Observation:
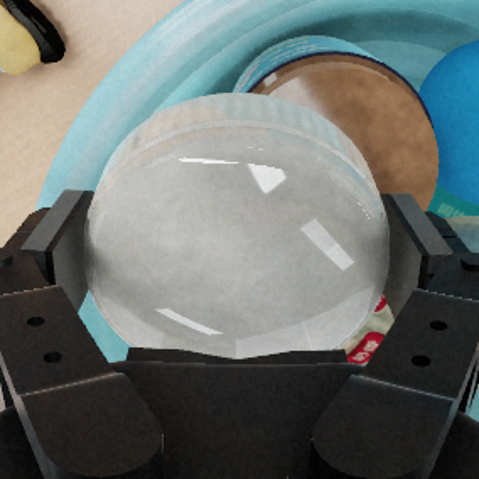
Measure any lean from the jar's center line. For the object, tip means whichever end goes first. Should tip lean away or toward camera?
away

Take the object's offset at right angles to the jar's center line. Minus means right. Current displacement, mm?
29 mm

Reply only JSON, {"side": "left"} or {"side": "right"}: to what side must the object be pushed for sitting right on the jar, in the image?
{"side": "right"}
